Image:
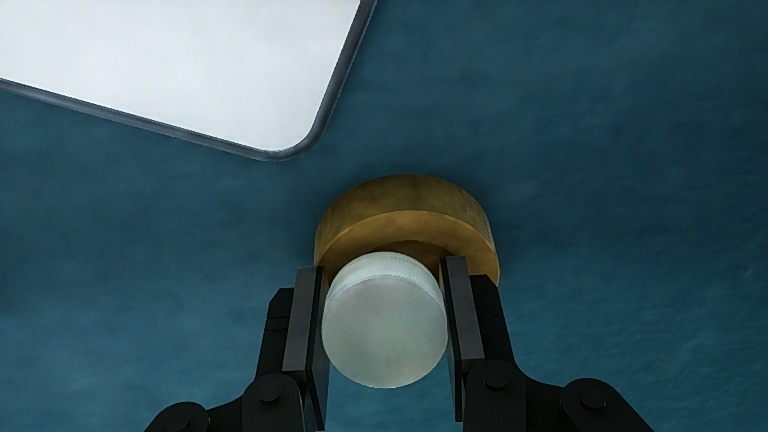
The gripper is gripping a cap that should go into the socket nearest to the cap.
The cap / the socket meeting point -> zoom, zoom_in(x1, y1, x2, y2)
zoom_in(260, 132, 560, 432)
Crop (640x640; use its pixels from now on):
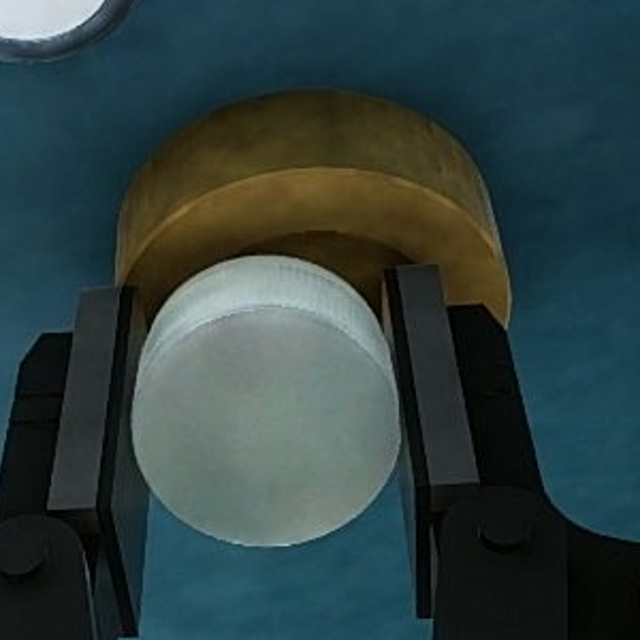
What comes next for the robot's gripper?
Tilt the cap's back end 22 deg farther from the camera, pivoting on its leading end. Move the cap 6.4 mm right and 0.5 mm farther from the camera. Then slide it straight in.
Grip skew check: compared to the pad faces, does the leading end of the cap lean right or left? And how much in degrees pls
1 deg left
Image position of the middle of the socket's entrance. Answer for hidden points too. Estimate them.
[312, 323]
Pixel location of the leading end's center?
[265, 367]
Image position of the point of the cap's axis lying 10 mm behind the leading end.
[265, 405]
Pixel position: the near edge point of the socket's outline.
[307, 231]
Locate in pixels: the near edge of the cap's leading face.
[257, 254]
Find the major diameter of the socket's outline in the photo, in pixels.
251
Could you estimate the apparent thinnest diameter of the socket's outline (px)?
174
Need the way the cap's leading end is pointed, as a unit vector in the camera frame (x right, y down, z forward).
[0.00, -0.32, 0.95]
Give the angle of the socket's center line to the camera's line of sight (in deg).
46
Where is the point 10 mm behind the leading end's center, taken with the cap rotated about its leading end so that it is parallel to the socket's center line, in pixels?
[269, 430]
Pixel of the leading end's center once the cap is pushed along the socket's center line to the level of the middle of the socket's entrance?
[263, 324]
